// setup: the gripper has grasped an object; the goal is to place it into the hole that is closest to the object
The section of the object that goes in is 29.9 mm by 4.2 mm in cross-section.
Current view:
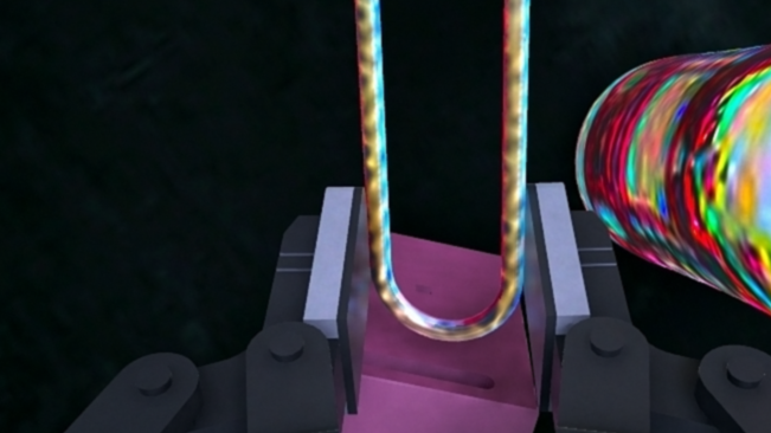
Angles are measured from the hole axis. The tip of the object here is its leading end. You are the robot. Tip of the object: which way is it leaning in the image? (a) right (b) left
a
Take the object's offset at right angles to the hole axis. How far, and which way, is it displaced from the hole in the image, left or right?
4.0 mm right
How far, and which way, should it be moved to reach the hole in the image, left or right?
4.0 mm left
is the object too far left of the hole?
no
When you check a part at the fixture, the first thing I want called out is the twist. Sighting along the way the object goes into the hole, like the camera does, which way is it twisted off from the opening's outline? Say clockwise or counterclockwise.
clockwise
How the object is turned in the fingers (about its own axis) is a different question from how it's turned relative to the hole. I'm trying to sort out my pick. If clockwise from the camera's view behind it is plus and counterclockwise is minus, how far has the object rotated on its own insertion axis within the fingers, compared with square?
13.7°
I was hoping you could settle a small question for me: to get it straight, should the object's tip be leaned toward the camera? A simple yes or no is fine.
Yes
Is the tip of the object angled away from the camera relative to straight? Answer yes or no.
yes
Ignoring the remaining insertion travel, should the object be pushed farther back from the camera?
Yes.
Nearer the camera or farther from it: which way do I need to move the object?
Farther from it.
